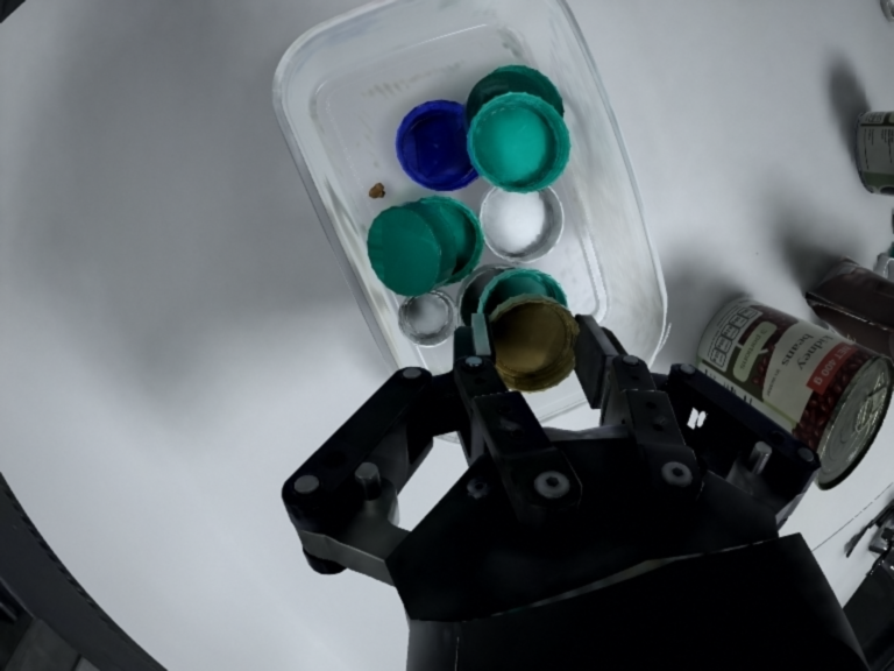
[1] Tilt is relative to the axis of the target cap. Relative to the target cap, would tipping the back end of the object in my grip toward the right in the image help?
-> Yes
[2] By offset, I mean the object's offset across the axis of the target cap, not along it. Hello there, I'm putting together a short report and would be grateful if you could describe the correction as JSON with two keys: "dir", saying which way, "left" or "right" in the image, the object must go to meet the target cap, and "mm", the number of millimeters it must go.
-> {"dir": "right", "mm": 1.8}
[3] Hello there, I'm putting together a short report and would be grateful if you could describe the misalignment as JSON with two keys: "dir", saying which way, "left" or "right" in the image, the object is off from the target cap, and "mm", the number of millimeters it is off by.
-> {"dir": "left", "mm": 1.8}
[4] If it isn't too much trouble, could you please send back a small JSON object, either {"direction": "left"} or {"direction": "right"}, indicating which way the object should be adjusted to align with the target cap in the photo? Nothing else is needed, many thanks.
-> {"direction": "right"}
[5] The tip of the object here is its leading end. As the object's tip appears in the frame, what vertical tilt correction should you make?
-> Tip tilted down
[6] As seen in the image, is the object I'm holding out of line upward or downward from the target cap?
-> downward
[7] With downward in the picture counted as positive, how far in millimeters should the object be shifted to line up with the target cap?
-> -6.1 mm
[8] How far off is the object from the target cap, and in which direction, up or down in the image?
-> 6.1 mm down
